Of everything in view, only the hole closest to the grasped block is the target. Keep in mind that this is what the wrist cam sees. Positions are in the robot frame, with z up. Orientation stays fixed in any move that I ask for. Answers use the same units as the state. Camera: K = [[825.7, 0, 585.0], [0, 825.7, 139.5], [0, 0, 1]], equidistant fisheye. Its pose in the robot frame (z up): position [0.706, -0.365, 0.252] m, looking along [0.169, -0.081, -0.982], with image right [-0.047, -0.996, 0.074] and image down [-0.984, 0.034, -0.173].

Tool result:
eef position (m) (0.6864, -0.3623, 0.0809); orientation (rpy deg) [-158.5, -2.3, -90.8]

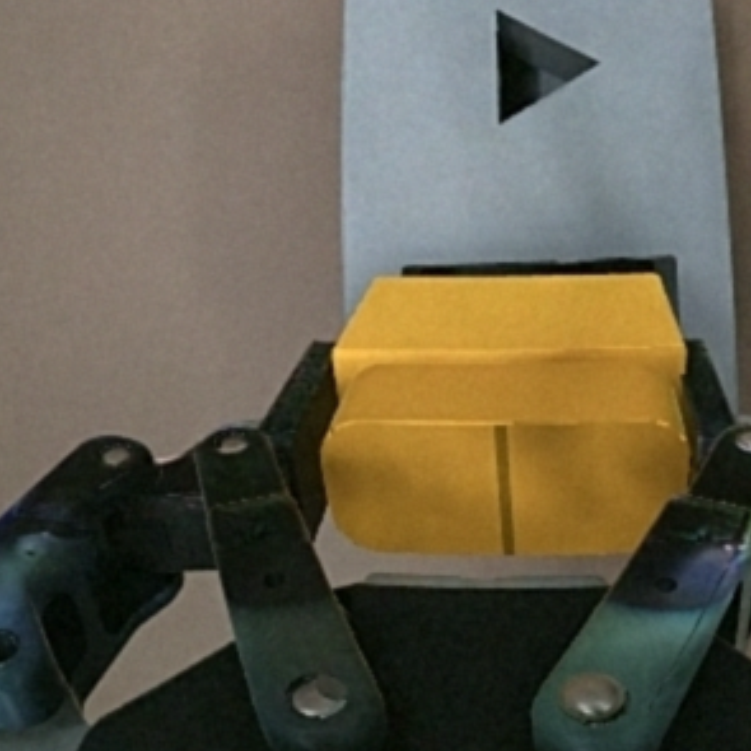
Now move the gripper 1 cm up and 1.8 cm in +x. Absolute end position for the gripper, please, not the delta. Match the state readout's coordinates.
(0.7044, -0.3623, 0.0909)

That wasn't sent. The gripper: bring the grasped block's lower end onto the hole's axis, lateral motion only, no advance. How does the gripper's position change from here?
(0.0012, -0.0056, 0.0000)
